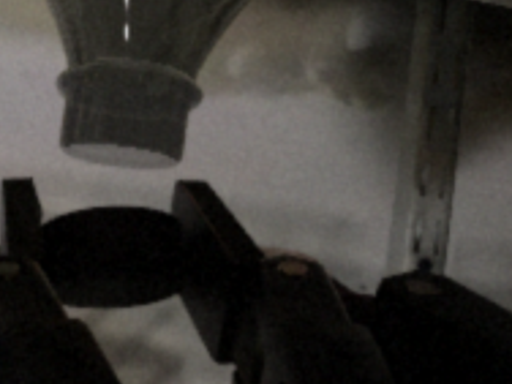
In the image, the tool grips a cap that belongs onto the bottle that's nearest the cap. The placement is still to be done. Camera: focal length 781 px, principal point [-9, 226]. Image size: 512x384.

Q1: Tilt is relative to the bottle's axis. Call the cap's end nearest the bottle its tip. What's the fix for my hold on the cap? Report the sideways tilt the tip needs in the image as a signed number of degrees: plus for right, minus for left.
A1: 12°
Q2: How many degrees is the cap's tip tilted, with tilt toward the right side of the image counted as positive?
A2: -12°
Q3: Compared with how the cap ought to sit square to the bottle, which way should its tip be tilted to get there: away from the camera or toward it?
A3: Toward it
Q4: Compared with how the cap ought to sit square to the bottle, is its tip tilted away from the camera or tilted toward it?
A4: Away from the camera
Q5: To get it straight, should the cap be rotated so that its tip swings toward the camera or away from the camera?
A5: Toward the camera
